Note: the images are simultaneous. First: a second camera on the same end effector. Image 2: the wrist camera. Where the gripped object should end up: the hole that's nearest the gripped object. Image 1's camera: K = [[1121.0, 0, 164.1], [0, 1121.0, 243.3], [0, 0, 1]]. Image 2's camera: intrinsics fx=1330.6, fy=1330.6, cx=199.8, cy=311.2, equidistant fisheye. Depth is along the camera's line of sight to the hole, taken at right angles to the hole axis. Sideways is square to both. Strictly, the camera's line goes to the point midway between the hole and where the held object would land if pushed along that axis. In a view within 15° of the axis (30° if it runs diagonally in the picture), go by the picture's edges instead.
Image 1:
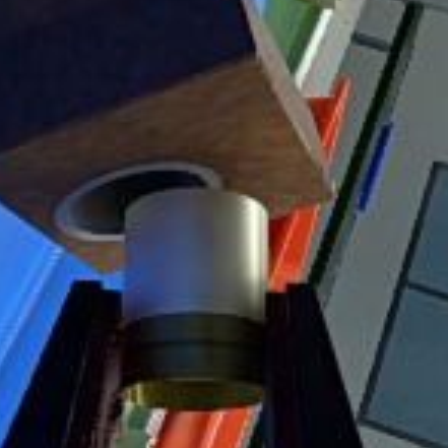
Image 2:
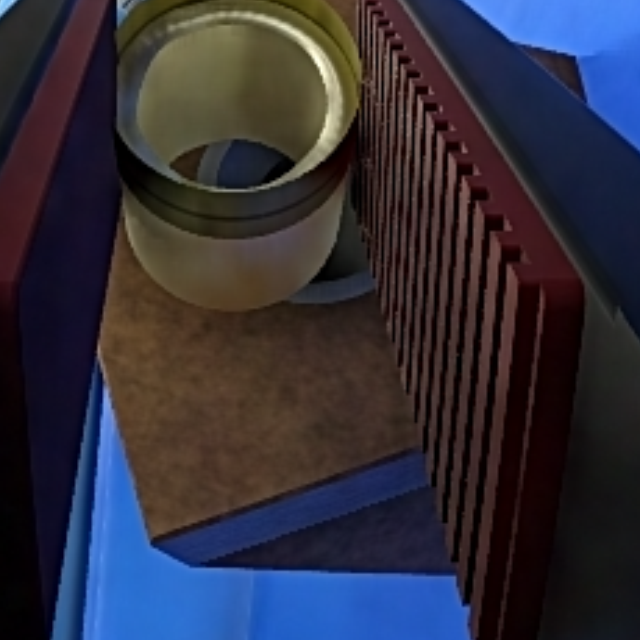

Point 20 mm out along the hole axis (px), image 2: (284, 102)
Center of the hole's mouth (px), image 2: (318, 182)
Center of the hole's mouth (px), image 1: (138, 204)
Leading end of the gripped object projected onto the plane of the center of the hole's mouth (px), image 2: (245, 233)
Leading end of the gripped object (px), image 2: (232, 211)
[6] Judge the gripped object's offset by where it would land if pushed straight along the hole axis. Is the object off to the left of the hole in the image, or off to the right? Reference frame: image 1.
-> It's off to the right.
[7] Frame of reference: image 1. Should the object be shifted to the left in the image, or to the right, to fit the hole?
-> It should be shifted to the left.
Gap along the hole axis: 6.5 mm
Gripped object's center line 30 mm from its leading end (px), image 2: (232, 74)
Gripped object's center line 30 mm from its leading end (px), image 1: (196, 395)
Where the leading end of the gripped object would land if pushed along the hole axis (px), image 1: (187, 179)
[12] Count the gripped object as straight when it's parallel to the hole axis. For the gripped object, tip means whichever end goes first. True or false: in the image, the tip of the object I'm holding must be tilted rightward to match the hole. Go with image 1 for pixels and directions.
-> False
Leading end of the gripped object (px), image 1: (196, 214)
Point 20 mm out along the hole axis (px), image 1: (164, 313)
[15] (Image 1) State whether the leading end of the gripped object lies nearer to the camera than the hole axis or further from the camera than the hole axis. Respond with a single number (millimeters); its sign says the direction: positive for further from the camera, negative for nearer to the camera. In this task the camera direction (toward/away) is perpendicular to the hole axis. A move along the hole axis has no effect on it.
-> -5.0
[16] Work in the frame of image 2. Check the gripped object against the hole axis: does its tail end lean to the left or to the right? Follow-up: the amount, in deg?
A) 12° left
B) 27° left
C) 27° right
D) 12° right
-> D
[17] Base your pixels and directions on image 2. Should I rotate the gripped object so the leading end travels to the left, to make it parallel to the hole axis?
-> No
